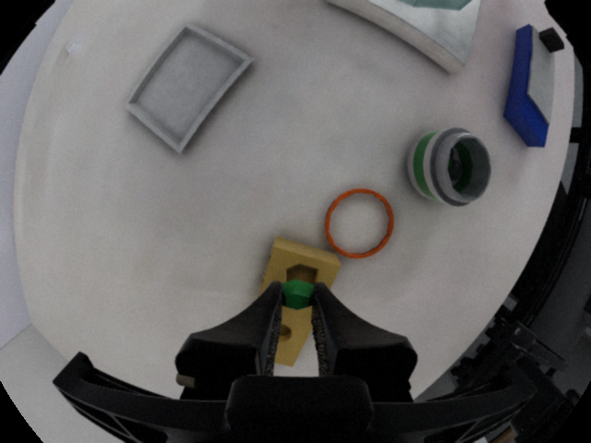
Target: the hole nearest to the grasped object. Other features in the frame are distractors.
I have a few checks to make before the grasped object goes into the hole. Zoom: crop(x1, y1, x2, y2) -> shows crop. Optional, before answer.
crop(250, 220, 350, 320)
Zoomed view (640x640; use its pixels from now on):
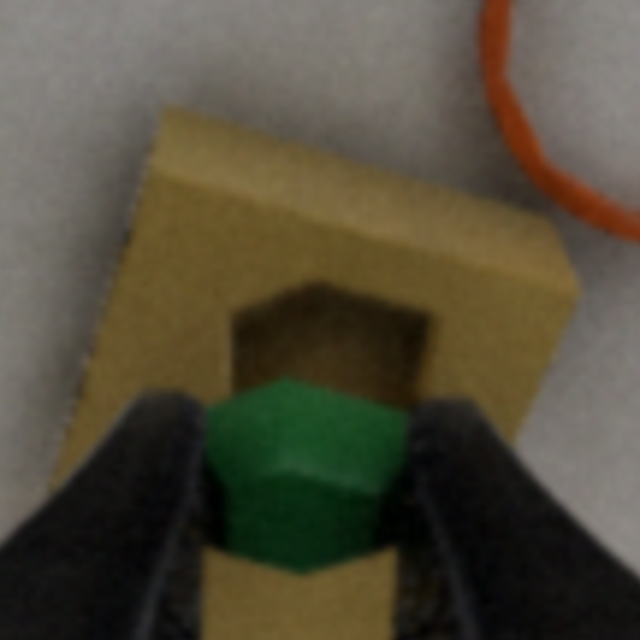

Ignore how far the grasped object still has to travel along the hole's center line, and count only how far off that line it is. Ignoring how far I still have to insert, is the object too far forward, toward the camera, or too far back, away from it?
It's too far forward.

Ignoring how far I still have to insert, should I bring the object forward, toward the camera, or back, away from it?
I should bring it back.
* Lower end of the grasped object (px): (299, 445)
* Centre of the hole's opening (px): (326, 371)
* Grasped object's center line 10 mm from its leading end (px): (298, 505)
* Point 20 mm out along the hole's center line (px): (330, 469)
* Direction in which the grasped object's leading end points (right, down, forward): [0.01, -0.22, 0.97]
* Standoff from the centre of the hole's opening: 25.2 mm
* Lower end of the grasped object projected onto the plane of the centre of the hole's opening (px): (299, 322)
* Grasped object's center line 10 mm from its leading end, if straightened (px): (300, 506)
